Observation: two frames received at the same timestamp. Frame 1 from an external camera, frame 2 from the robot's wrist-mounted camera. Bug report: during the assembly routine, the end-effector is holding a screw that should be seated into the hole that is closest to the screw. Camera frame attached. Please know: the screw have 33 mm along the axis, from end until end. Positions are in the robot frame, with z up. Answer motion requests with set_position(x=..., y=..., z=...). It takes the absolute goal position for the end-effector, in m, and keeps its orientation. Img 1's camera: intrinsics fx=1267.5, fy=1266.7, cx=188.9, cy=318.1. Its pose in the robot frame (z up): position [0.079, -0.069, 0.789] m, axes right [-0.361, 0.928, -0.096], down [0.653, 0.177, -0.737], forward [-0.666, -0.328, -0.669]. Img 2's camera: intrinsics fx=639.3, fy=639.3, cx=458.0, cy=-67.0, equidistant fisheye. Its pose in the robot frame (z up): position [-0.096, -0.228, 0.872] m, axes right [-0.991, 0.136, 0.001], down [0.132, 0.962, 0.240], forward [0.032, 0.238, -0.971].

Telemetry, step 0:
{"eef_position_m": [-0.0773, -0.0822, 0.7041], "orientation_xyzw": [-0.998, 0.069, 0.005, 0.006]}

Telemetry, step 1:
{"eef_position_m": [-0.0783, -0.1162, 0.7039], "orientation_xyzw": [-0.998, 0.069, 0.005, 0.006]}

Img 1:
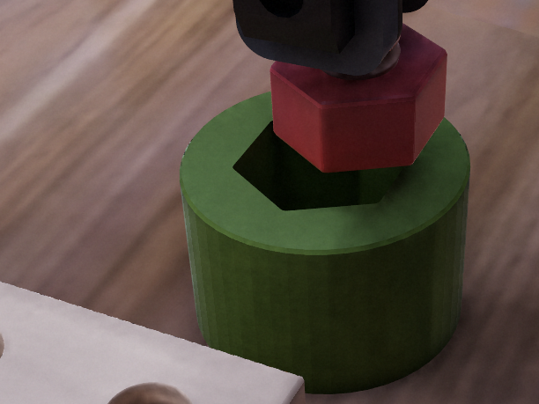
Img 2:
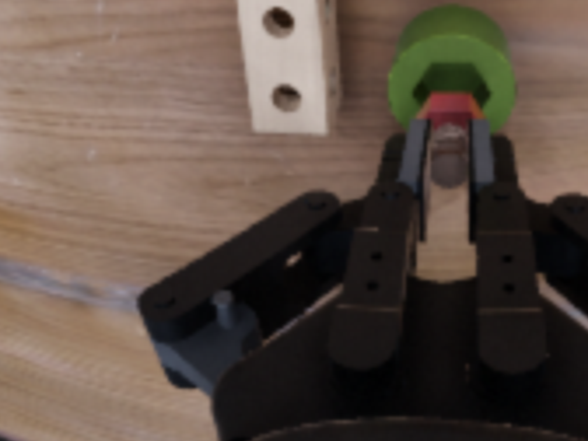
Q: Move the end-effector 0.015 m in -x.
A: set_position(x=-0.0933, y=-0.1162, z=0.7039)

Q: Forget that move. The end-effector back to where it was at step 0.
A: set_position(x=-0.0773, y=-0.0822, z=0.7041)
